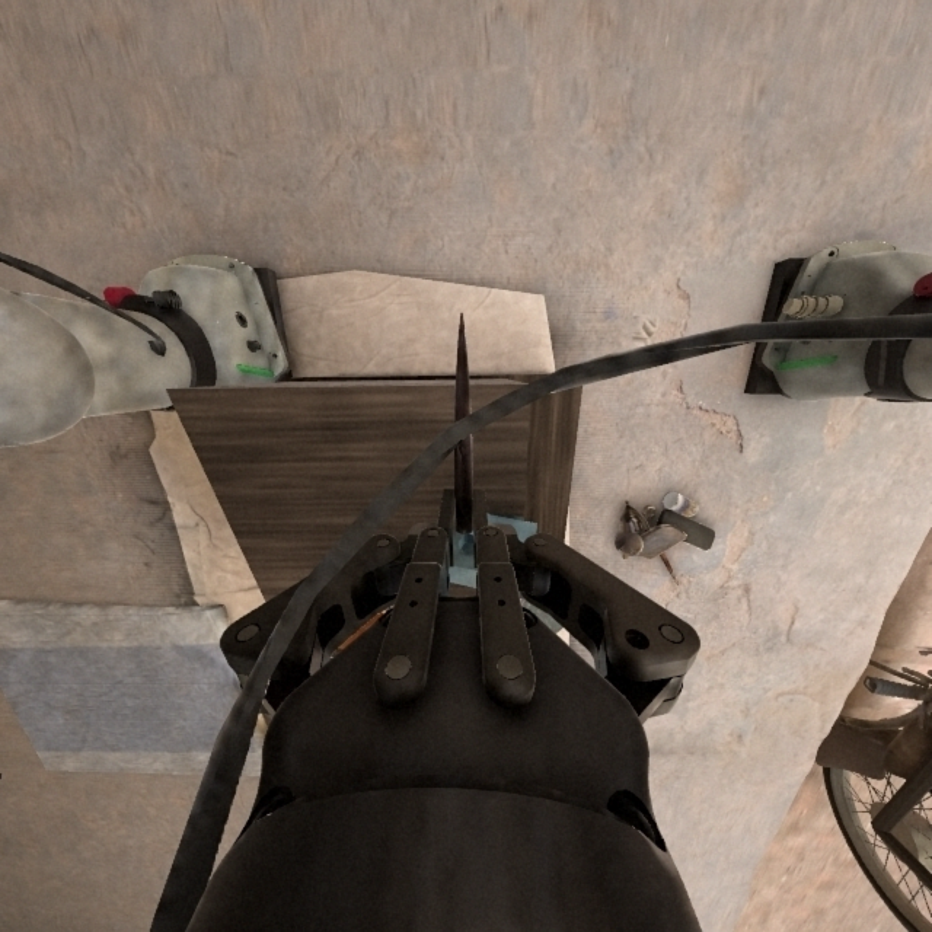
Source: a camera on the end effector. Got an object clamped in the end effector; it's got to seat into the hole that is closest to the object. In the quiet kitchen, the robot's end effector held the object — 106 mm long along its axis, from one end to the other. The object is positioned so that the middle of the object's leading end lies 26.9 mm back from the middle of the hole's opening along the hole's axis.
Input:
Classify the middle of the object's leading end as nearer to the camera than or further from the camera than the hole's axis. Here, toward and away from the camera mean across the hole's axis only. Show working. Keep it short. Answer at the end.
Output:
Leading end at x=464, y=528, hole at x=470, y=543
Gap along the axis ≈ 26.9 mm
Pushed straight in, it lands at x=465, y=551
Its miss has a component of 7.5 px nearer to the camera
Scale that way ≈ 1.47 px/mm
Offset = 7.5 / 1.47 = 5.1 mm
Answer: nearer

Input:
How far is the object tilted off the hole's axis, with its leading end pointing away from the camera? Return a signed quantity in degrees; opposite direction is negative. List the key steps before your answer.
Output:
Leading end at x=464, y=528
50 mm back along its center line: x=463, y=445
If it were straight, that would be at x=462, y=466
The difference has a component of 25.3 px further from the camera
At about 1.57 px/mm, that's 25.3 / 1.57 = 16.1 mm
Its tail end leans asin(16.1 / 50) = 19° that way, so its leading end points nearer to the camera
Answer: -19

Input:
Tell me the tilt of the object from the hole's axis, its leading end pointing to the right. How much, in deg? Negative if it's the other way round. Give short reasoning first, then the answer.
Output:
Leading end at x=464, y=528
50 mm back along its center line: x=463, y=445
If it were straight, that would be at x=462, y=466
The difference has a component of 1.1 px to the right
At about 2.21 px/mm, that's 1.1 / 2.21 = 0.5 mm
Its tail end leans asin(0.5 / 50) = 1° that way, so its leading end points to the left
Answer: -1
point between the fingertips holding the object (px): x=464, y=505
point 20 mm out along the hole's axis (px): x=470, y=526
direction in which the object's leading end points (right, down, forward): [0.01, 0.88, 0.47]
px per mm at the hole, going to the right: 1.6
